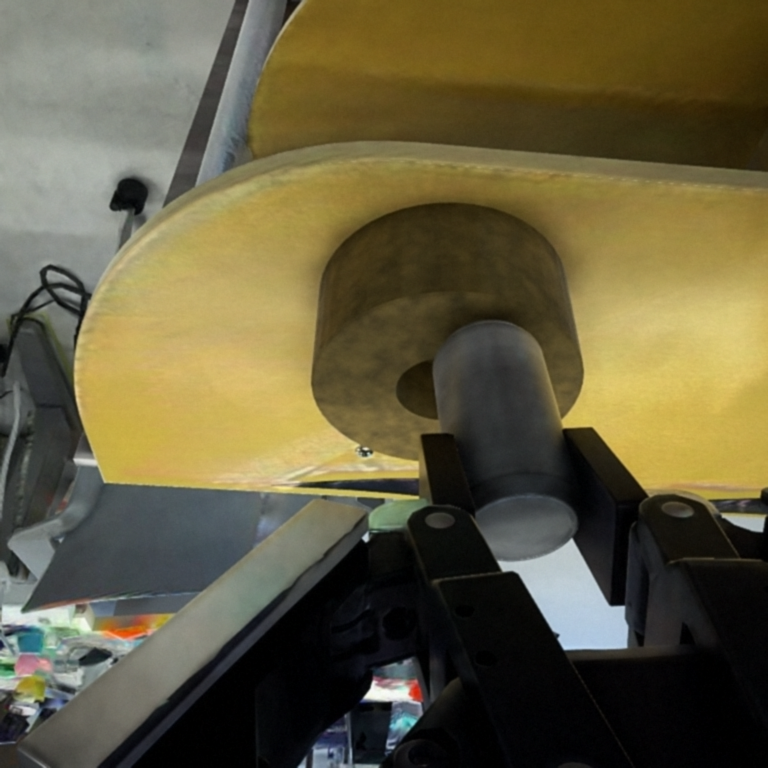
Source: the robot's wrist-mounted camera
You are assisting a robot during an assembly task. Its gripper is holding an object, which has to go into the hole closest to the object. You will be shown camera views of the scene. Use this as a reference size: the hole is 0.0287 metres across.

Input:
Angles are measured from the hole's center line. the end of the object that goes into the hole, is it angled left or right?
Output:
left
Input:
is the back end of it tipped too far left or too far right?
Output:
right
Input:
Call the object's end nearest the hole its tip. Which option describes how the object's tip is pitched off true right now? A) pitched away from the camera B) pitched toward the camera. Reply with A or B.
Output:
A
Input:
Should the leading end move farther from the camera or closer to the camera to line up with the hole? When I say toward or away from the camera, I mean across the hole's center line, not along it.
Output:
Farther
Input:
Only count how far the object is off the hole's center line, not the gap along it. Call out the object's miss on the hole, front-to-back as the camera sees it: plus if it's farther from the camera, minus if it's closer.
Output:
-21 mm
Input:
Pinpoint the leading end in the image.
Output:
x=485, y=355
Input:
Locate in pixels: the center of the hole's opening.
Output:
x=446, y=390
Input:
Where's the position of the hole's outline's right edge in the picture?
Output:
x=497, y=386
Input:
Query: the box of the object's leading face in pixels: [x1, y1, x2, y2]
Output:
[436, 317, 534, 390]
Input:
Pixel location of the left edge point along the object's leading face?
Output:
x=437, y=361
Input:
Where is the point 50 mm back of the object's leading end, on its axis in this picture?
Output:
x=517, y=514
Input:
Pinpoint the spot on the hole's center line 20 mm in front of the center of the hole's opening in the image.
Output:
x=449, y=448
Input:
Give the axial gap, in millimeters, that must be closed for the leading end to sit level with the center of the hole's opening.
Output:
6 mm
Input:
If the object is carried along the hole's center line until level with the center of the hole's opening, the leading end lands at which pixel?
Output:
x=483, y=337
